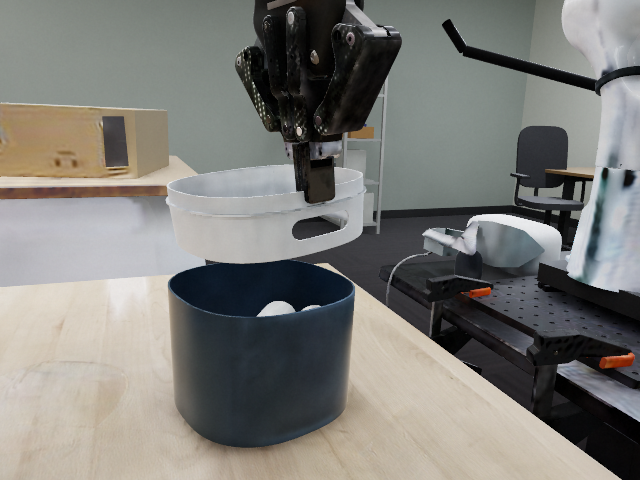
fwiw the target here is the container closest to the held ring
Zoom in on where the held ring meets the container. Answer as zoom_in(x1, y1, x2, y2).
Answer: zoom_in(100, 20, 460, 380)
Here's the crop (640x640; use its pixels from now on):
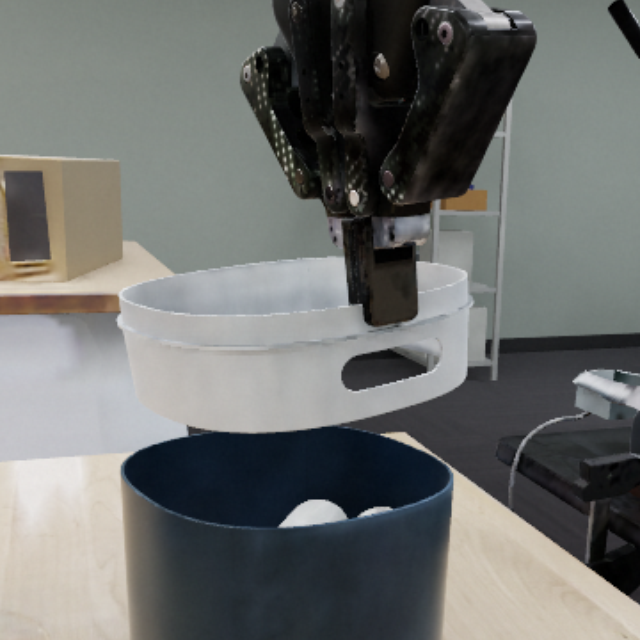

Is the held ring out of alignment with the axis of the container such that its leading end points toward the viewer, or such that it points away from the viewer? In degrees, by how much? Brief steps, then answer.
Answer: If it were straight, the held ring would be seen about 78° from end-on
It's seen about 75° from end-on
Its tail end leans 78 - 75 = 3° toward the viewer, so its leading end points away from the viewer
Answer: 3° away

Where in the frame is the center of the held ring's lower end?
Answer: (301,379)

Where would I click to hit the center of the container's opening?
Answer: (288,468)

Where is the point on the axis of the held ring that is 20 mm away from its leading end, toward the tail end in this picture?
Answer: (297,332)

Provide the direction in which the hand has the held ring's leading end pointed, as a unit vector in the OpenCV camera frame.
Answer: [0.05, 0.96, 0.28]

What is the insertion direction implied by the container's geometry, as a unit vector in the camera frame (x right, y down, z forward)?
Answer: [-0.03, 0.97, 0.23]

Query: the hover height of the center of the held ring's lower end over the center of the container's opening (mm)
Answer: 41.0

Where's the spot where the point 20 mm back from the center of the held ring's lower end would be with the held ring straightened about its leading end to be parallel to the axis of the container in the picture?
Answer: (301,331)
